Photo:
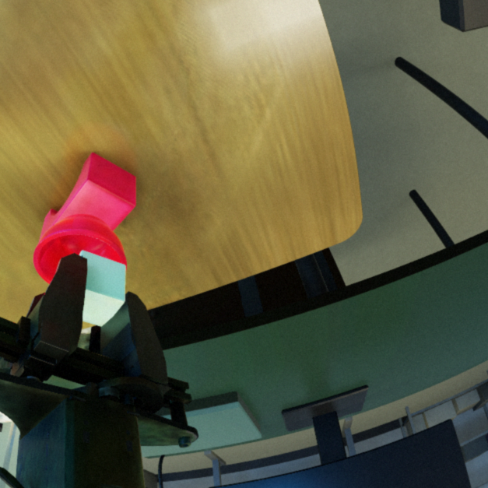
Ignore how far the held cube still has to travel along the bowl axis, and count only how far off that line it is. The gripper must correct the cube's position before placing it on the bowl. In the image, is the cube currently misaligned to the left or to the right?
To the right
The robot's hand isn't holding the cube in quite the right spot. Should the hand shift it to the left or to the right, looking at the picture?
It should shift it to the left.
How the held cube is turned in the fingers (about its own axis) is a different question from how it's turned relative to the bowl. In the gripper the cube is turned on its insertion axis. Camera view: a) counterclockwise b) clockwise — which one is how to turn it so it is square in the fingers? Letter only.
b
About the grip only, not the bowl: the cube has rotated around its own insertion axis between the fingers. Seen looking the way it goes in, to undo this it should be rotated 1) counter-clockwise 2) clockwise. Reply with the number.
2
